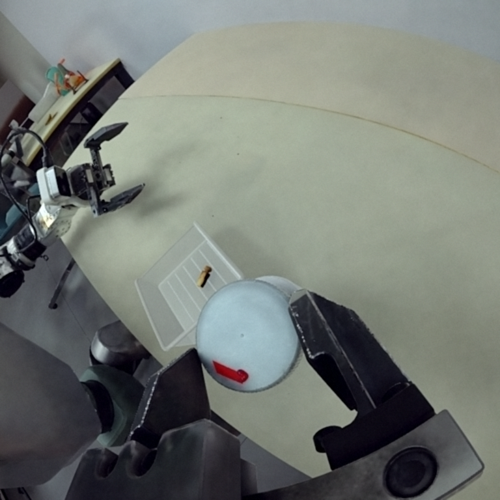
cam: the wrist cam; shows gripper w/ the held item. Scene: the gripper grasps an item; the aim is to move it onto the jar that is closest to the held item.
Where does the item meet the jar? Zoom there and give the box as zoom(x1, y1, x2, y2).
zoom(110, 200, 350, 440)
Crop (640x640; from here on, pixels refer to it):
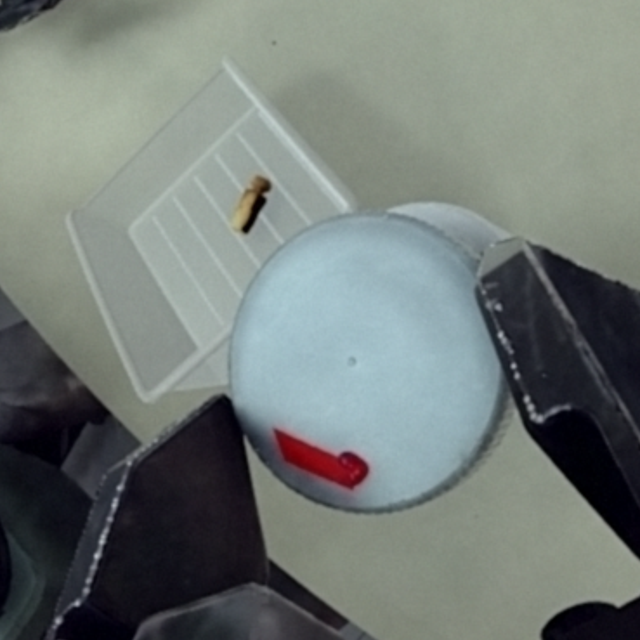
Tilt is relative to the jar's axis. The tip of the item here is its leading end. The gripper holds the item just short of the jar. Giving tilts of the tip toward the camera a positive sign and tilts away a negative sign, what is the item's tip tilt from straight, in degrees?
+4°
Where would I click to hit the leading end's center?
(376,362)
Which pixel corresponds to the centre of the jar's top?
(415,310)
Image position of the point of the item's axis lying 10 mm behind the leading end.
(350,361)
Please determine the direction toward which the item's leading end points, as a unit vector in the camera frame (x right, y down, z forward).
[0.41, 0.32, 0.86]
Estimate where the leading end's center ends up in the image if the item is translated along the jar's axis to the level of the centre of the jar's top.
(404,367)
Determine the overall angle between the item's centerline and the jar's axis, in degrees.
6
